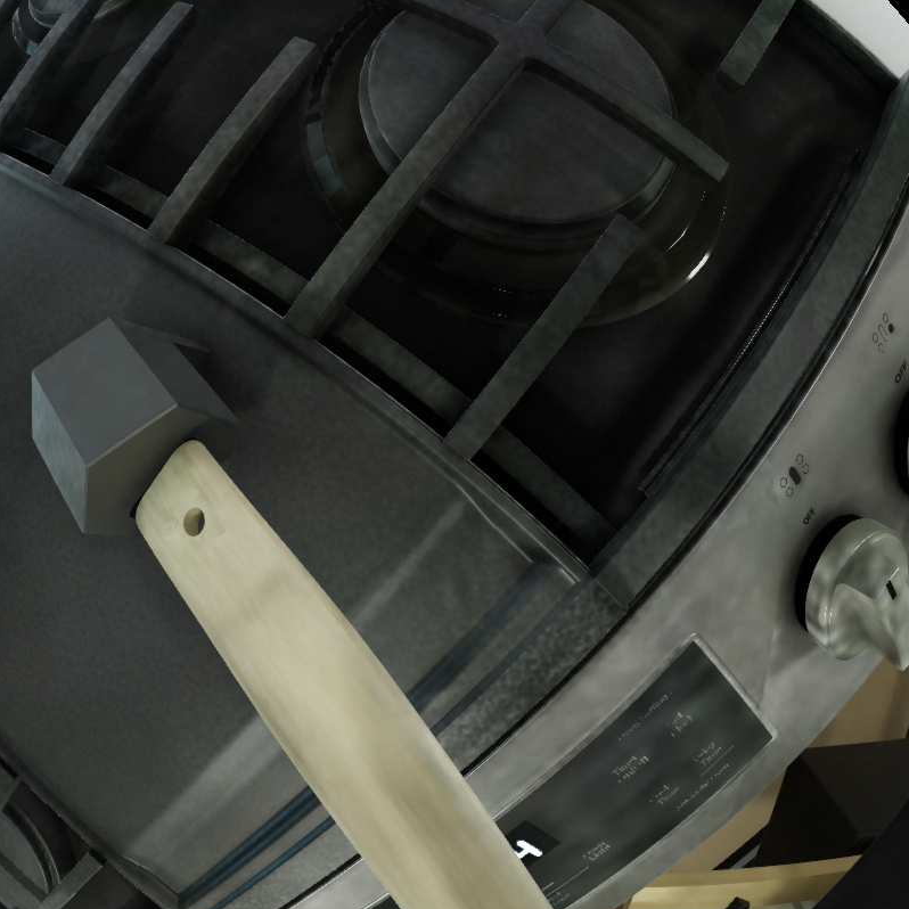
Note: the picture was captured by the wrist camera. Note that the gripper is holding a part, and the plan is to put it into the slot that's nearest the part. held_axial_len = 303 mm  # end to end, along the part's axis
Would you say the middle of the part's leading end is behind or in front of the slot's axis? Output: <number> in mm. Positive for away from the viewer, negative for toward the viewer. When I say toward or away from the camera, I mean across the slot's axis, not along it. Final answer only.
-4

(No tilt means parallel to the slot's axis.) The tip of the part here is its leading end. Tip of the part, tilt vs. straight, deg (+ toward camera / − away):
-7°

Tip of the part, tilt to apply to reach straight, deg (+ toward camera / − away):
7°
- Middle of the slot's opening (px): (162, 479)
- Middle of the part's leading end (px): (163, 478)
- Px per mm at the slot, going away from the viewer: 2.3
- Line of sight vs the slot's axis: 56 degrees
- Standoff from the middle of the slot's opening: 3 mm
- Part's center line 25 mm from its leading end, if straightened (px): (217, 557)
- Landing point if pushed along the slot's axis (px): (157, 470)
